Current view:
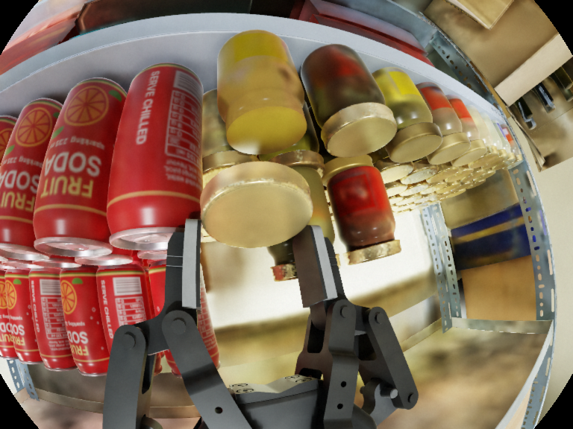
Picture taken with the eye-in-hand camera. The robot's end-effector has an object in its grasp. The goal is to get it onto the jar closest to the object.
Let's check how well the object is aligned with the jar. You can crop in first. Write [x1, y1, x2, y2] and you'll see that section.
[160, 60, 360, 260]
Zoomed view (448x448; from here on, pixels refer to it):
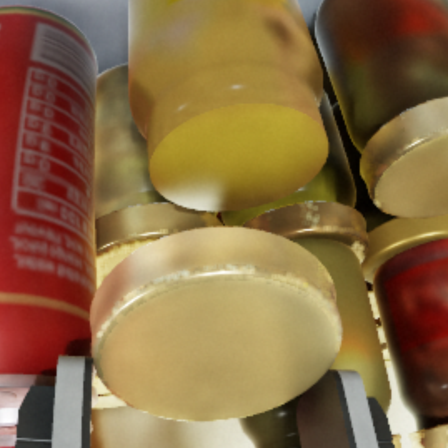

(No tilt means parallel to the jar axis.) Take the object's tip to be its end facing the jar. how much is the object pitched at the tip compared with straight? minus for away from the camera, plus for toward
-21°

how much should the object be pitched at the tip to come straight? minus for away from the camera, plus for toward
+21°

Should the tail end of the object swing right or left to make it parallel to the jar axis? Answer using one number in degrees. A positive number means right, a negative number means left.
0

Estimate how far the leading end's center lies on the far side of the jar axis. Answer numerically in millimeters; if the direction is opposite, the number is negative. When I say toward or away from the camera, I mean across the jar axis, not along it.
-1

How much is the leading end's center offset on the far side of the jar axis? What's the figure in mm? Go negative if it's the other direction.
-1
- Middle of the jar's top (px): x=240, y=164
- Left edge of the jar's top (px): x=150, y=180
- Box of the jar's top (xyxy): [149, 103, 328, 211]
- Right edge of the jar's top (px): x=329, y=152
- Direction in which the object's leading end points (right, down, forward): [-0.18, -0.80, 0.58]
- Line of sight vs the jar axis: 55°
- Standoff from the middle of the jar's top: 38 mm
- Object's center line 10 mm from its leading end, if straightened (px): x=221, y=367
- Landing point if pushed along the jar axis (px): x=193, y=170
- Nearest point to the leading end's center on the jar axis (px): x=267, y=312
